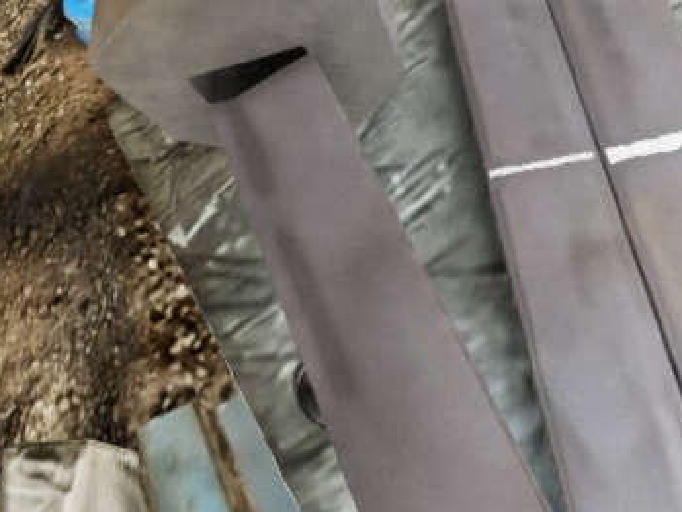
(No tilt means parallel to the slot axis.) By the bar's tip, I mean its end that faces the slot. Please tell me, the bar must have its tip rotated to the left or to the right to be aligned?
To the right.

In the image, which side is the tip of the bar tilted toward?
Left

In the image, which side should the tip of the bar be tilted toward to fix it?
Right

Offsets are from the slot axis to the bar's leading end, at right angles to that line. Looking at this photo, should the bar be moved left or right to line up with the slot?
It should be moved left.

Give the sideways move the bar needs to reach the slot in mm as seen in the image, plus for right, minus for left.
-2.8 mm

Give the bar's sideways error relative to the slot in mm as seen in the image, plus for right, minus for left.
+2.8 mm

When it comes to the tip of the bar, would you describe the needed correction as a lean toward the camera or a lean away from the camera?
Toward

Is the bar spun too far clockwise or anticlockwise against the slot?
anticlockwise
